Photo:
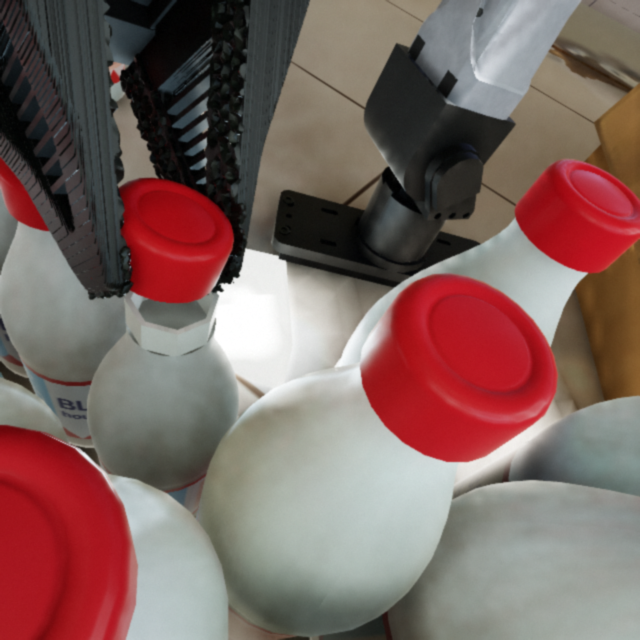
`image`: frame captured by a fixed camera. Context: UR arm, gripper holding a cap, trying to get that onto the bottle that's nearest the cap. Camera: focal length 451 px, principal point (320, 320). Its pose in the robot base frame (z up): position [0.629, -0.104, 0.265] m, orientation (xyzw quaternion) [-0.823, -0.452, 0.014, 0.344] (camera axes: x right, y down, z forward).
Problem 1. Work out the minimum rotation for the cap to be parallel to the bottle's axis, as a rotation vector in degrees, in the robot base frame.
[14, -2, 0]

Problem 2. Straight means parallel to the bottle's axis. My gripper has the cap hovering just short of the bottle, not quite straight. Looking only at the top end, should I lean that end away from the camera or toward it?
Toward the camera.

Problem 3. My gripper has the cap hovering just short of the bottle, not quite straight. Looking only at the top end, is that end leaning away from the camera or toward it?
Away from the camera.

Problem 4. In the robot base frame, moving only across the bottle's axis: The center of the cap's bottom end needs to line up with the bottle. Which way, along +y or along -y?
+y

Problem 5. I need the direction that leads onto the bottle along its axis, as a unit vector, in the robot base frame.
[0.00, 0.00, -1.00]

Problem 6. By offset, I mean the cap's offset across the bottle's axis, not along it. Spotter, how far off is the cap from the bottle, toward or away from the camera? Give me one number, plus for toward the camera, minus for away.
-3.5 mm

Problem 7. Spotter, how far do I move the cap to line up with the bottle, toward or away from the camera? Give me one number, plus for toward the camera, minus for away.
+3.5 mm

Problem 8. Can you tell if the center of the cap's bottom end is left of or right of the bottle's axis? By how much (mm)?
left, 3.5 mm
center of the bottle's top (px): (173, 297)
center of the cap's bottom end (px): (161, 258)
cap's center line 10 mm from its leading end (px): (172, 229)
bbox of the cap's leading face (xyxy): [97, 218, 217, 303]
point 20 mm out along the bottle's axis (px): (177, 244)
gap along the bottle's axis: 10.8 mm
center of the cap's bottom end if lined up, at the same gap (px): (175, 270)
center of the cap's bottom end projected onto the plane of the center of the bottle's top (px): (160, 286)
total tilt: 15°
